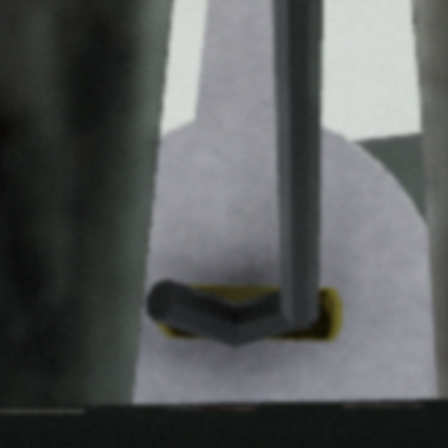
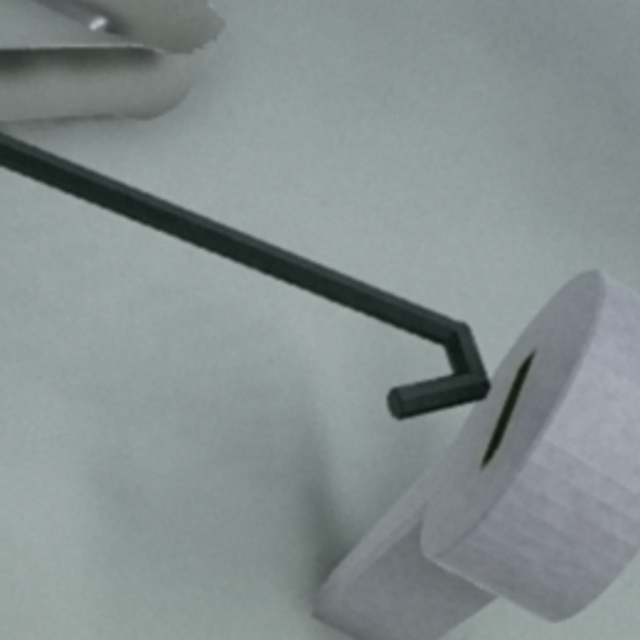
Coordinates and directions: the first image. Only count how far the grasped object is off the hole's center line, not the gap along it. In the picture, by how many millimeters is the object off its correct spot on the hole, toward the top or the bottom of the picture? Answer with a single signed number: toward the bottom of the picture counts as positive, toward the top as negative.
+3 mm

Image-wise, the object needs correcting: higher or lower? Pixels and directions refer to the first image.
Higher

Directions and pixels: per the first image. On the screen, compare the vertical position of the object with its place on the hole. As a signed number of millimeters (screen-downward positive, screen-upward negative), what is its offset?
+3 mm

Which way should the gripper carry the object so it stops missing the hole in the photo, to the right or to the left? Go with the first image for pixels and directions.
It should carry it to the right.

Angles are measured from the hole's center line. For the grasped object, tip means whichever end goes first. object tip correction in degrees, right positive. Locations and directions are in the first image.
-3

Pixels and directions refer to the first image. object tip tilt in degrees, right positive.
3

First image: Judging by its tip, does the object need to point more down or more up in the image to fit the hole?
up

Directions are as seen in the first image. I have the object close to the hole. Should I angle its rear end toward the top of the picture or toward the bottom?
Bottom

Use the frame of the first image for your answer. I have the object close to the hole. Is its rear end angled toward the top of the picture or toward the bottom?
Top

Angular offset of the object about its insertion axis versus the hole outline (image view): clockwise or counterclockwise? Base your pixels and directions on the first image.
counterclockwise

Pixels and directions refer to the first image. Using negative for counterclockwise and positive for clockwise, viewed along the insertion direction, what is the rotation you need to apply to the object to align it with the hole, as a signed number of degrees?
+3°

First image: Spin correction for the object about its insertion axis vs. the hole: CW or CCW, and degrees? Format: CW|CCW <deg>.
CW 3
